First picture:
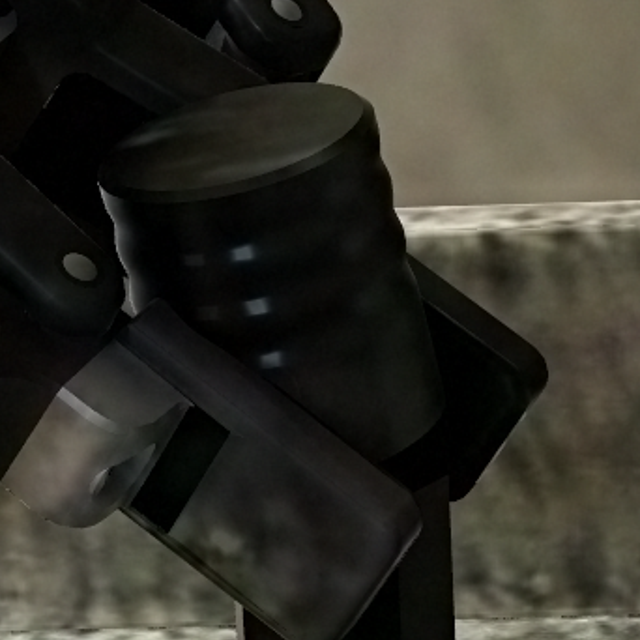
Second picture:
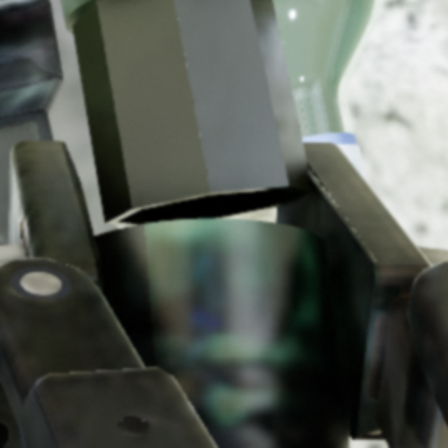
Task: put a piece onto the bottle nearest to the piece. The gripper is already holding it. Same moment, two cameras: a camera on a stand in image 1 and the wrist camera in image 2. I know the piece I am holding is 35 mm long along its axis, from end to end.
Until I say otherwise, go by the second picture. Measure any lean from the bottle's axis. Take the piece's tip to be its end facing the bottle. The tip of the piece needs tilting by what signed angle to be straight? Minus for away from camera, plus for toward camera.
+10°
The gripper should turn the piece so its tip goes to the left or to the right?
So the tip goes to the left.
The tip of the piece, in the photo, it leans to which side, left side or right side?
right
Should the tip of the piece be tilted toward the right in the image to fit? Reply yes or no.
no
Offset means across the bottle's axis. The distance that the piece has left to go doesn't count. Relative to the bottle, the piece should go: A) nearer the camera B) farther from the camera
B
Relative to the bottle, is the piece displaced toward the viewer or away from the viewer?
Toward the viewer
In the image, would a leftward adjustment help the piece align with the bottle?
No
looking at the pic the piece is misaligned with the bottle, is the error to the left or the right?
to the left
